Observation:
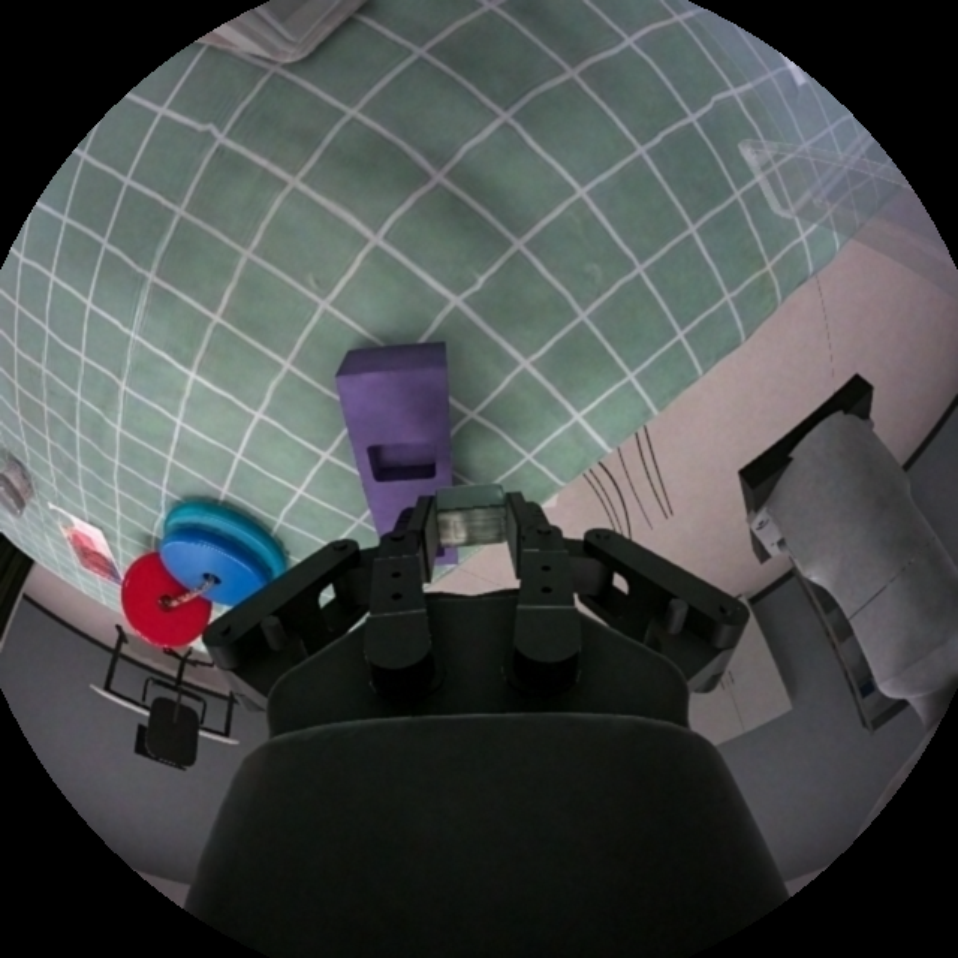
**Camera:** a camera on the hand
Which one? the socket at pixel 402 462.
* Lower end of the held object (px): (469, 503)
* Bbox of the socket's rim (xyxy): [365, 440, 436, 482]
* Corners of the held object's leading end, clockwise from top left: (434, 486), (501, 480), (502, 518), (439, 523)
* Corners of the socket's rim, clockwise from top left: (365, 445), (433, 440), (436, 478), (374, 482)
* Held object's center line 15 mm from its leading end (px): (471, 523)
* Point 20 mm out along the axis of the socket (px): (400, 491)
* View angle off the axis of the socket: 40 degrees
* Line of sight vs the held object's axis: 36 degrees
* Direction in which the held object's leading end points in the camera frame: [-0.08, -0.53, 0.84]
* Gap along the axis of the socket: 19.9 mm
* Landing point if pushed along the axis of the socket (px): (466, 474)
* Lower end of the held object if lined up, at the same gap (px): (400, 491)

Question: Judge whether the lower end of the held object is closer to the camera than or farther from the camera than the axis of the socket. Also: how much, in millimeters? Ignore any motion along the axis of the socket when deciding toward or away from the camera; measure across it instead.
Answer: Farther, 9.2 mm

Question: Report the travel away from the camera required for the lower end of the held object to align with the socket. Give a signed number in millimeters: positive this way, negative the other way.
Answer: -9.2

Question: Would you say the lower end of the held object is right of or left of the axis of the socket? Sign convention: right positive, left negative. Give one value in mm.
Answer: +31.9

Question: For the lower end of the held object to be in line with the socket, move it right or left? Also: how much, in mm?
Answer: Left, 31.9 mm

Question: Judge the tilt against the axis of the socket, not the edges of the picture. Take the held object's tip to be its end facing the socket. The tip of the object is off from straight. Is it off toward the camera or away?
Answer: away

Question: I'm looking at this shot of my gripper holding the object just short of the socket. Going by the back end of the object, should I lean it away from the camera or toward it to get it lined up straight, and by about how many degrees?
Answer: Away from the camera, 11°

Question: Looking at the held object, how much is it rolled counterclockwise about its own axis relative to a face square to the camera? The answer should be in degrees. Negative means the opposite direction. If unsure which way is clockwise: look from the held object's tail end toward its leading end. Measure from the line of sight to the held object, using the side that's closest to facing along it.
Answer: -1
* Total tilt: 11 degrees
